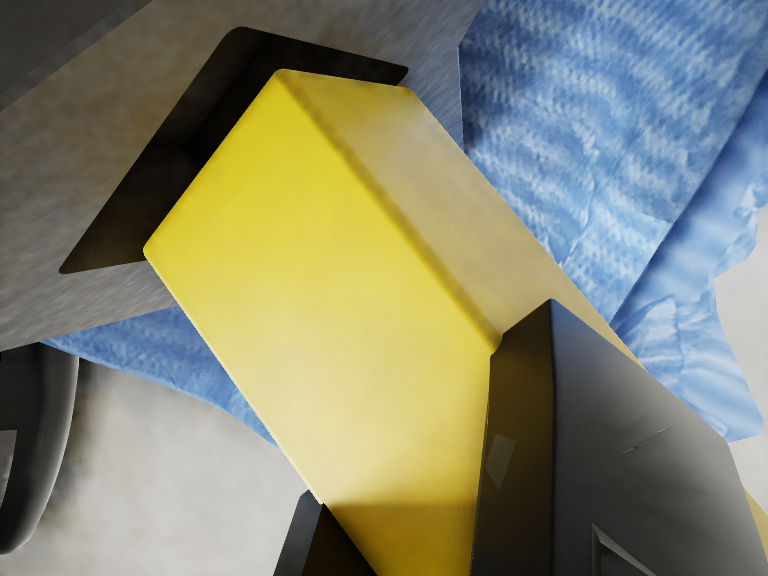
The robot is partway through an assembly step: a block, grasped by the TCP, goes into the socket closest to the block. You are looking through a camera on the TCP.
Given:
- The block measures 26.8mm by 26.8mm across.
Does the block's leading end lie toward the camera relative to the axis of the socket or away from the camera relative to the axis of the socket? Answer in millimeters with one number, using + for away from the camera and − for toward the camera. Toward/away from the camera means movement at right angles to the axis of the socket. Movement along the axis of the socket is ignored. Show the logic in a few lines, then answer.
Leading end at (281, 161), socket at (248, 163)
Gap along the axis ≈ 0.1 mm
Pushed straight in, it lands at (280, 161)
Its miss has a component of 17.8 px away from the camera
Scale that way ≈ 3.71 px/mm
Offset = 17.8 / 3.71 = 4.8 mm
Answer: 4.8
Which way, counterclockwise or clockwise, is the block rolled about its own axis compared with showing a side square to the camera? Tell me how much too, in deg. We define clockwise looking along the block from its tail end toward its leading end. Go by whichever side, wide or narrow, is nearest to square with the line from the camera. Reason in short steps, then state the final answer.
Across its leading end, its midline runs from (219, 236) to (353, 74)
Square to the camera, that would run from (188, 233) to (373, 90)
So it's rolled about 29° counterclockwise
Answer: counterclockwise, 29 deg
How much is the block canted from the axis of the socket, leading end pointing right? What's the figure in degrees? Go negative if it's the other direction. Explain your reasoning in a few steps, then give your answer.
Leading end at (281, 161)
30 mm back along its center line: (442, 370)
If it were straight, that would be at (441, 371)
The difference has a component of 1.6 px right
At about 9.3 px/mm, that's 1.6 / 9.3 = 0.2 mm
Its tail end leans asin(0.2 / 30) = 0° that way
Answer: 0
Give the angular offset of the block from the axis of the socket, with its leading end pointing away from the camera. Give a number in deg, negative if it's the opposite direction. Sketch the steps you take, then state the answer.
If it were straight, the block would be seen about 67° from end-on
It's seen about 67° from end-on
Its tail end leans 67 - 67 = 0°
Answer: 0
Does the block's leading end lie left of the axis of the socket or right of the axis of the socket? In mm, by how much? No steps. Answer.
right, 3.0 mm
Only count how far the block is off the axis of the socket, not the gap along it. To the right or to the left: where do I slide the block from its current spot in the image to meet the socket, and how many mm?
To the left, 3.0 mm
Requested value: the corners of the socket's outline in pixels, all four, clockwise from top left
(233, 23), (412, 68), (256, 241), (53, 276)
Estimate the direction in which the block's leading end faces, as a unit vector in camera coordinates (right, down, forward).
[-0.60, -0.78, 0.18]
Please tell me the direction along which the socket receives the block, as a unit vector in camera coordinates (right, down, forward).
[-0.60, -0.78, 0.17]
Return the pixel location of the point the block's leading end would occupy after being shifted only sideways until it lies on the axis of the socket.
(248, 163)
